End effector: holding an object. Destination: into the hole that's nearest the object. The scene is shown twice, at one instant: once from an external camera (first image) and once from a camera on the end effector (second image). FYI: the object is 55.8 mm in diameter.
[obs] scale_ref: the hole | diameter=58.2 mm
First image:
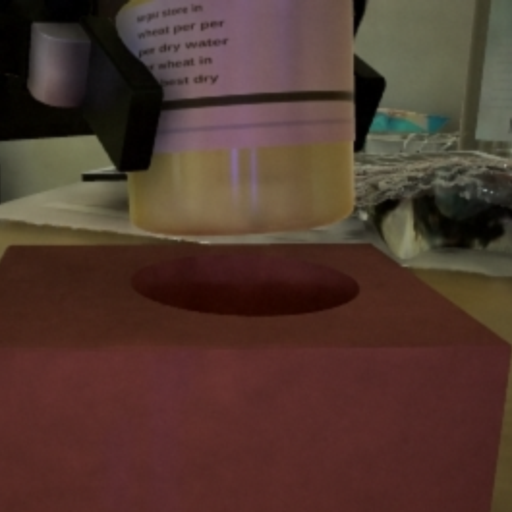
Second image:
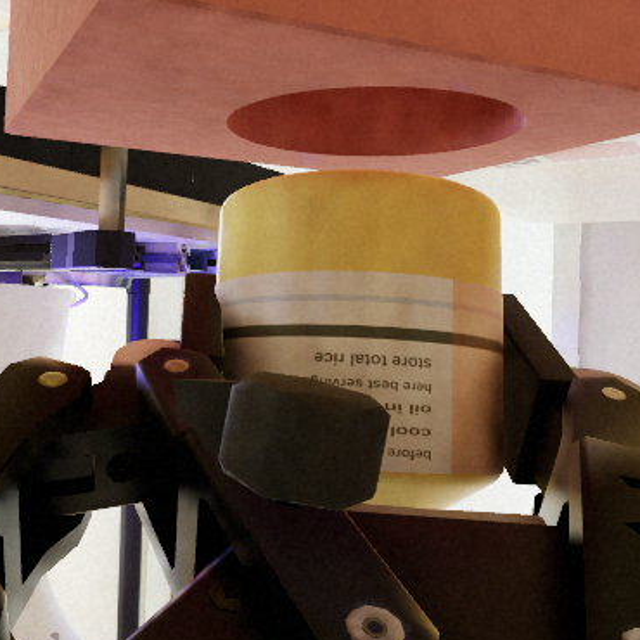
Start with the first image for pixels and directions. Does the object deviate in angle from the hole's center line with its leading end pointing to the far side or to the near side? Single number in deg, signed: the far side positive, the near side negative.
-6
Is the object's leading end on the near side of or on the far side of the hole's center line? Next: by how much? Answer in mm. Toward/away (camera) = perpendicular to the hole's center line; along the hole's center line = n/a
2.3 mm to the near side
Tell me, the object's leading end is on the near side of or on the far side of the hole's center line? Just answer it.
near side
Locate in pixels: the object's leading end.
(241, 224)
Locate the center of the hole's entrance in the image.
(243, 281)
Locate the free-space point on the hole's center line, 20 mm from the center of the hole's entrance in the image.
(246, 204)
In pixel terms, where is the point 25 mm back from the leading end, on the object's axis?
(236, 122)
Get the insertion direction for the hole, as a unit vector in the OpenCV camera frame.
[-0.01, 0.96, 0.27]
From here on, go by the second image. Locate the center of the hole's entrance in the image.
(371, 127)
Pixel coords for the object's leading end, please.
(356, 204)
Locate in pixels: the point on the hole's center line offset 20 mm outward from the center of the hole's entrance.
(367, 226)
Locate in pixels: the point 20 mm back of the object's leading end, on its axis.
(353, 302)
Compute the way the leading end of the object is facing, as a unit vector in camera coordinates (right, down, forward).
[0.06, -0.99, 0.15]
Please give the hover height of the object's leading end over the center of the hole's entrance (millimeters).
15.3
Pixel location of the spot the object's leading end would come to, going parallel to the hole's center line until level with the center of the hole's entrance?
(358, 128)
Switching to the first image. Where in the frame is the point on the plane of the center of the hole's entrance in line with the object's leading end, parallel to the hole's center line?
(239, 283)
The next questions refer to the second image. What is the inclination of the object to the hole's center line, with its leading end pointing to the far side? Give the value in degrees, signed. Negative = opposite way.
7
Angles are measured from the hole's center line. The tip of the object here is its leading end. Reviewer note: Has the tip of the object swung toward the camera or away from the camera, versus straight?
The tip has swung 7° away from the camera.
